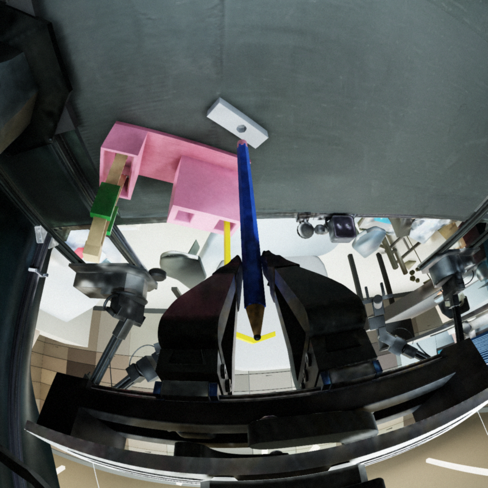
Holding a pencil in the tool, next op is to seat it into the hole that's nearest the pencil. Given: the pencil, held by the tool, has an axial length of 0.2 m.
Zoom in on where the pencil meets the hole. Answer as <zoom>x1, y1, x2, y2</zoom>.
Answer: <zoom>190, 90, 290, 190</zoom>
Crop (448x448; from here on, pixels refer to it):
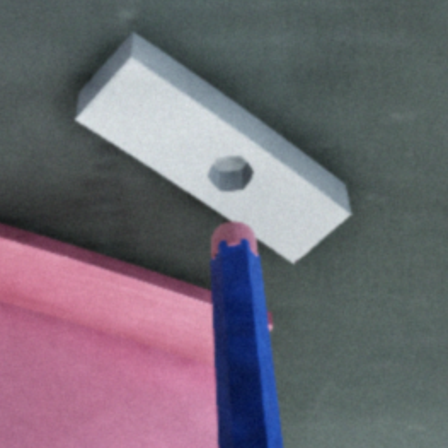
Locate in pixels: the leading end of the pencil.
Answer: (233, 239)
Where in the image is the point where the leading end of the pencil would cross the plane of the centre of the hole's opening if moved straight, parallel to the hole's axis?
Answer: (228, 165)
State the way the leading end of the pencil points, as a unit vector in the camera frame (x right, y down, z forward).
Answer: [-0.04, -0.76, 0.65]
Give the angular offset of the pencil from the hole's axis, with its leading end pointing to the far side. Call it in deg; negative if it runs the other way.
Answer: 10
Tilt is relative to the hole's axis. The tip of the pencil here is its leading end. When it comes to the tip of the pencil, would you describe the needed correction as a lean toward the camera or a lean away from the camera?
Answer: Toward
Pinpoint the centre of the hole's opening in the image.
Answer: (230, 173)
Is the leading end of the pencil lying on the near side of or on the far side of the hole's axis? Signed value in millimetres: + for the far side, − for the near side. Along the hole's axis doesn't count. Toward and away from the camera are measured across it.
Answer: -2.6
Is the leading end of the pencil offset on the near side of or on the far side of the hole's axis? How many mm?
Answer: Near side, 2.6 mm
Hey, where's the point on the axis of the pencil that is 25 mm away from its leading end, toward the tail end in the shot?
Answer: (237, 289)
